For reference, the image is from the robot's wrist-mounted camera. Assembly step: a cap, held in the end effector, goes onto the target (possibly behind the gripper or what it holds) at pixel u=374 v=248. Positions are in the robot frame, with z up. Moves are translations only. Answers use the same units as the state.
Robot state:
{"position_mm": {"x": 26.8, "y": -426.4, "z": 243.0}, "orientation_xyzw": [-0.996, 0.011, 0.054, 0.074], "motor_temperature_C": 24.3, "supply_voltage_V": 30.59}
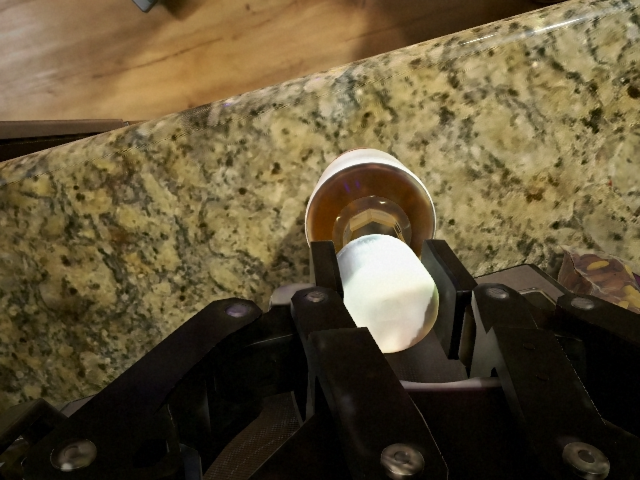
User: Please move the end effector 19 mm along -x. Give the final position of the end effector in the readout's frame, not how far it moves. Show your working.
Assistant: Now at {"x": 26.8, "y": -426.4, "z": 243.0}
Move by {"x": -19.0, "y": 0.0, "z": 0.0}
x: 26.8 - 19.0 = 7.8
y: -426.4 + 0.0 = -426.4
z: 243.0 + 0.0 = 243.0
=> {"x": 7.8, "y": -426.4, "z": 243.0}
